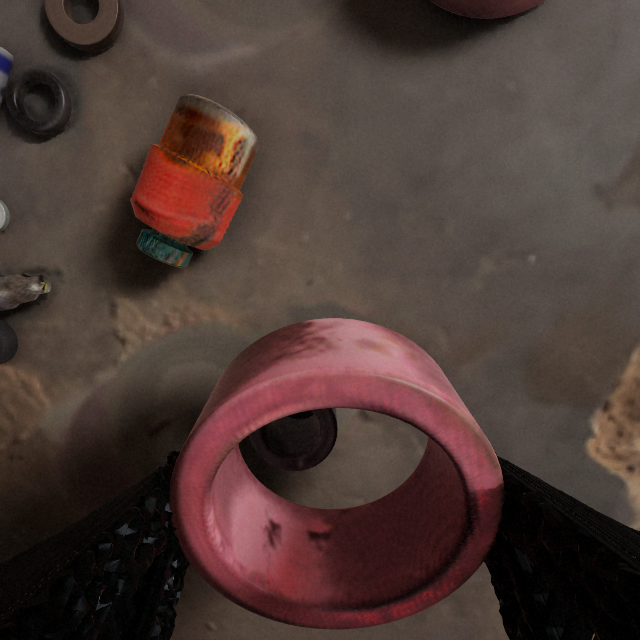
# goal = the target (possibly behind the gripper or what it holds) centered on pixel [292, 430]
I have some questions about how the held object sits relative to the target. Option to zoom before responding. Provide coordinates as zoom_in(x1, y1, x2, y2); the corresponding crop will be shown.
zoom_in(70, 200, 440, 570)
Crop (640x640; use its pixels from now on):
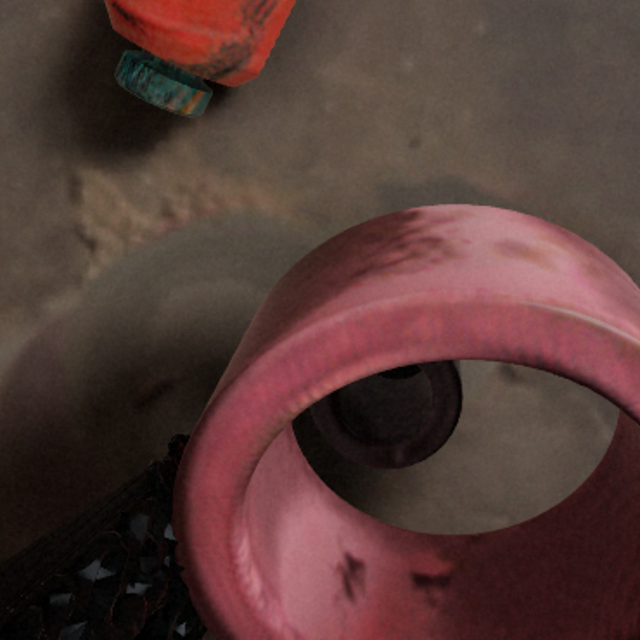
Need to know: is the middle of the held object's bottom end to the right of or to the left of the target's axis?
right
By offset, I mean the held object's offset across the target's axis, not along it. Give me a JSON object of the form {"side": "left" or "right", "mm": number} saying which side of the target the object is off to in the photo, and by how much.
{"side": "right", "mm": 11.7}
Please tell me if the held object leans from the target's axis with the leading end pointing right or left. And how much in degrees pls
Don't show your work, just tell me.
left, 1.4 deg
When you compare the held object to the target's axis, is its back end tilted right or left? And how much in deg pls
right, 1.4 deg
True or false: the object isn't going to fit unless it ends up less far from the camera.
False
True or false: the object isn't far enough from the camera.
True
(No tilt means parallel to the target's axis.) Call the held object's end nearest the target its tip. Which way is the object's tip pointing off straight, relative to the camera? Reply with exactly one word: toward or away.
toward
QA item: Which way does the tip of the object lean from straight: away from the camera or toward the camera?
The tip leans 11.2° toward the camera.
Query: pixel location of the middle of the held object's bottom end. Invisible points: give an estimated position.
(453, 404)
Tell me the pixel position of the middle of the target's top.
(385, 399)
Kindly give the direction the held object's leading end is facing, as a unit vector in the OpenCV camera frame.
[0.00, -0.33, 0.94]
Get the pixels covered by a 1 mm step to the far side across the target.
5.3
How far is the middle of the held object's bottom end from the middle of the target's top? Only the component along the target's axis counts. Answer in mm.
9.4 mm
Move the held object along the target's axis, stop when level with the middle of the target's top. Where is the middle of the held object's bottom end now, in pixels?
(452, 381)
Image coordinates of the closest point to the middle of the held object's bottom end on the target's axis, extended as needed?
(380, 424)
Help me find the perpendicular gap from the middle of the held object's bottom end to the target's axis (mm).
12.6 mm
